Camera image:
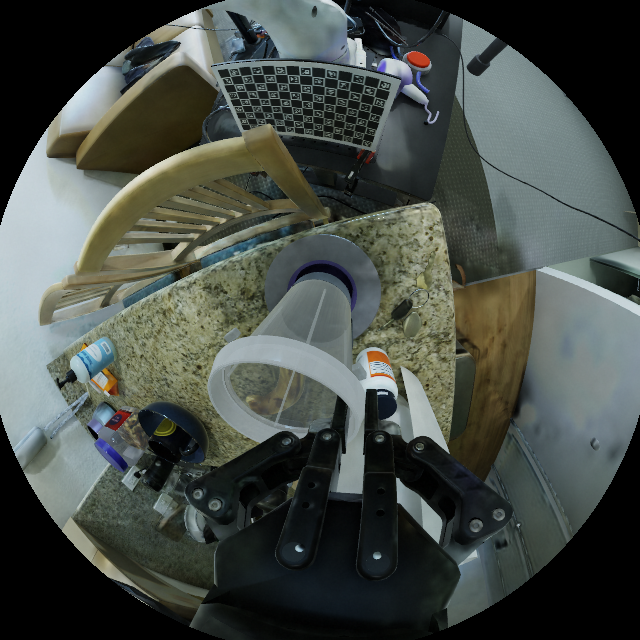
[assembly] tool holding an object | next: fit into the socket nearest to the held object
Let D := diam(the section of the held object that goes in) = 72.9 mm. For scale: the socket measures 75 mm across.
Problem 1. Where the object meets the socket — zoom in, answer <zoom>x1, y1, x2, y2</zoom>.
<zoom>180, 230, 420, 470</zoom>
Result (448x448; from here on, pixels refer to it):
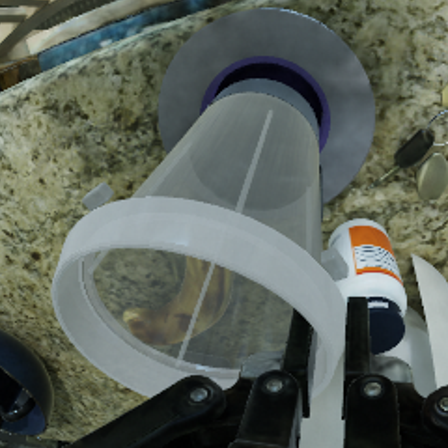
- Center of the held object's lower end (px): (261,131)
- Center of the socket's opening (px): (264,121)
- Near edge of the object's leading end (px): (277,80)
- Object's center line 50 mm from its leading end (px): (246,175)
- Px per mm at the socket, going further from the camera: 1.5
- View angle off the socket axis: 17°
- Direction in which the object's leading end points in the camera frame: [0.16, -0.52, 0.84]
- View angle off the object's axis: 28°
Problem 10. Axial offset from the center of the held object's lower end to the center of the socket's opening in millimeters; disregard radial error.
Unclear at this size: about 0 to 13 mm. A closer look would help.
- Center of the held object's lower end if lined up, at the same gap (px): (263,125)
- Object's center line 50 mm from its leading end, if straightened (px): (252,160)
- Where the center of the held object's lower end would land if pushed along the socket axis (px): (262,127)
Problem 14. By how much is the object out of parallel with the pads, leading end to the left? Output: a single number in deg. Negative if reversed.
0
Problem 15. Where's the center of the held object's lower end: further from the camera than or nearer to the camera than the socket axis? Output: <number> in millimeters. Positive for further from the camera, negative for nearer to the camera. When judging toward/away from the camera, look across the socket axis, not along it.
4
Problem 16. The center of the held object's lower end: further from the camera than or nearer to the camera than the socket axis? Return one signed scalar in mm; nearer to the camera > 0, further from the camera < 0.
-4
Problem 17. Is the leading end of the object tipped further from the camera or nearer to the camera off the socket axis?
Nearer
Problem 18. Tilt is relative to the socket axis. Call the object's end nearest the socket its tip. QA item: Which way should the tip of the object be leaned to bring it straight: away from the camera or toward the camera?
The tip should be leaned 10° away from the camera.
